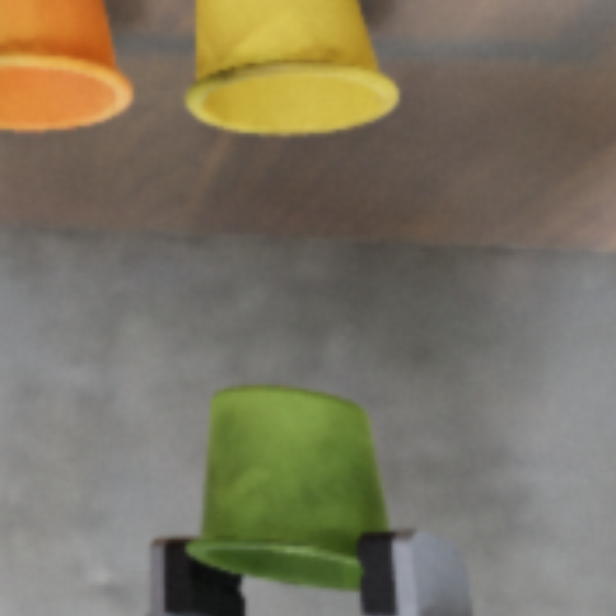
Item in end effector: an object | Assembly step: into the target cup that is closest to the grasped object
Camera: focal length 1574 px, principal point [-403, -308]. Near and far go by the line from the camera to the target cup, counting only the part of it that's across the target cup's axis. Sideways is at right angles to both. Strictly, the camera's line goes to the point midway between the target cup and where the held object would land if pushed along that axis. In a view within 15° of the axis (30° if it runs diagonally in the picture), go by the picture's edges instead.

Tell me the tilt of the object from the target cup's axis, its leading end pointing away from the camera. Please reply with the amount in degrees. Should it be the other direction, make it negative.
3
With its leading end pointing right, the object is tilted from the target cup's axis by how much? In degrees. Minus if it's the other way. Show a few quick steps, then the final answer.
Leading end at [288, 403]
30 mm back along its center line: [295, 535]
If it were straight, that would be at [306, 537]
The difference has a component of 10.1 px left
At about 4.48 px/mm, that's 10.1 / 4.48 = 2.3 mm
Its rear end leans asin(2.3 / 30) = 4° that way, so its leading end points right
Final answer: 4
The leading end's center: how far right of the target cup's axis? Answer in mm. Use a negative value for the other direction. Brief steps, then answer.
Leading end at [288, 403], target cup at [290, 104]
Gap along the axis ≈ 80.5 mm
Pushed straight in, it lands at [246, 94]
Its miss has a component of 42.5 px left
Scale that way ≈ 3.82 px/mm
Offset = 42.5 / 3.82 = 11.1 mm
Final answer: -11.1
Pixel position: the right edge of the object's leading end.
[368, 412]
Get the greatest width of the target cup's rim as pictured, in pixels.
178 px
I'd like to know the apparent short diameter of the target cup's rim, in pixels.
56 px
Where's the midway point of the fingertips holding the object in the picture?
[294, 533]
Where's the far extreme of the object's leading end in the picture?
[291, 421]
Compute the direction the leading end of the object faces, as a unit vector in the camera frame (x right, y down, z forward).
[0.18, -0.81, 0.56]
